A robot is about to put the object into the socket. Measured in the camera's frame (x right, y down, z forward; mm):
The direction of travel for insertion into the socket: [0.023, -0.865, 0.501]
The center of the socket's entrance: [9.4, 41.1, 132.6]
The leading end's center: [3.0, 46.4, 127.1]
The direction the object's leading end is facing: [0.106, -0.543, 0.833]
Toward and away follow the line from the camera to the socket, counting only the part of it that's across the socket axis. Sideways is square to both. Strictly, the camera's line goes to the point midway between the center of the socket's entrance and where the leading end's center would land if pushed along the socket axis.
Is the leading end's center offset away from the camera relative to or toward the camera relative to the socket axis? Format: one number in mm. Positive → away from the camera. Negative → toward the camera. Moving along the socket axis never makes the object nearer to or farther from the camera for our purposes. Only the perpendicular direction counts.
-2.4
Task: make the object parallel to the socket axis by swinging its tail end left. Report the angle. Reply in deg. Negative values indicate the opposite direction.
-4
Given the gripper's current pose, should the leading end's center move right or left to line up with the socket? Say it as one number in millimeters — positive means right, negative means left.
6.2
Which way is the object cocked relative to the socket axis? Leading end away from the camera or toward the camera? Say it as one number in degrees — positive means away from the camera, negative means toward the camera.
27
